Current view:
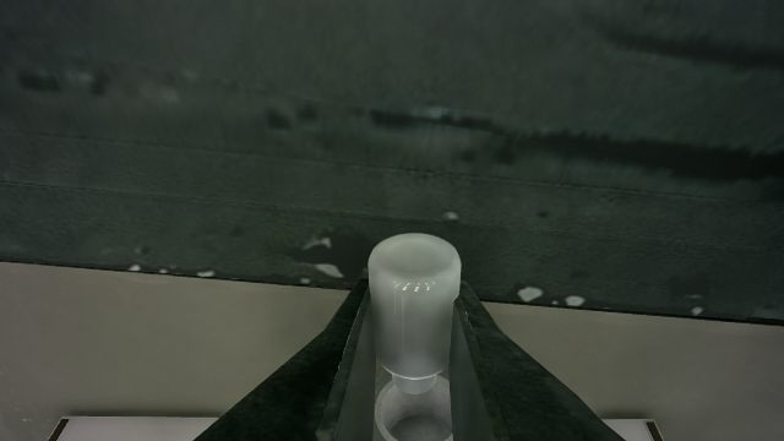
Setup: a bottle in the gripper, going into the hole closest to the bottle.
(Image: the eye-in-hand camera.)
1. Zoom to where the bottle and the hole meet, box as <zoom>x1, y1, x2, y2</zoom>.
<zoom>240, 111, 570, 441</zoom>
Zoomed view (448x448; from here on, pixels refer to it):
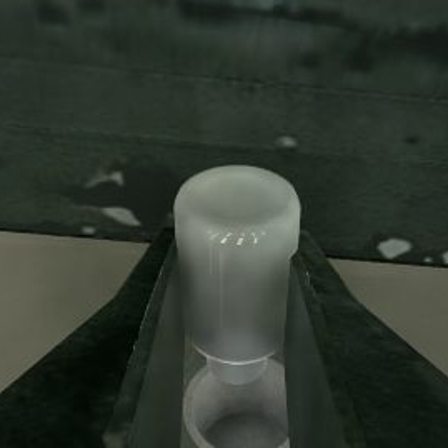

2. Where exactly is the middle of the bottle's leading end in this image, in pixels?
[236, 359]

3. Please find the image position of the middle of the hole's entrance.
[244, 405]

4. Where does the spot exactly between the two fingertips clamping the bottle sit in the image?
[235, 299]

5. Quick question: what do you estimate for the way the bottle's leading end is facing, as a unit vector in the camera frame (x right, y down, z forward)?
[0.02, 0.85, 0.53]

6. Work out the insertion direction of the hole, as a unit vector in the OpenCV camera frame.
[0.04, 0.79, 0.62]

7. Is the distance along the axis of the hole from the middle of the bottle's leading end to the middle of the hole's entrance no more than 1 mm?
no

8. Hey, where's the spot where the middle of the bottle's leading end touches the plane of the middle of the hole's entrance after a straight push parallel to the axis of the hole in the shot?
[237, 426]

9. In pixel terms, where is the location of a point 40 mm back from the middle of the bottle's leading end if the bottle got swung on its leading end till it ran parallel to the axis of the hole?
[234, 212]

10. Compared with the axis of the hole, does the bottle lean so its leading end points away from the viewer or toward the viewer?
toward

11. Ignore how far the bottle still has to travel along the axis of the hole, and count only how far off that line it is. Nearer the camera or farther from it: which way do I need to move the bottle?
Farther from it.

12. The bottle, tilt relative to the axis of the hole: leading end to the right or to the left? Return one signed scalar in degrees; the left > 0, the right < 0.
+1

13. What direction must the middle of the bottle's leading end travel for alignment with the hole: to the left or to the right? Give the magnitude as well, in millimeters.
right, 1.6 mm

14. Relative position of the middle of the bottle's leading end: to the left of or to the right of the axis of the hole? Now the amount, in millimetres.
left, 1.6 mm
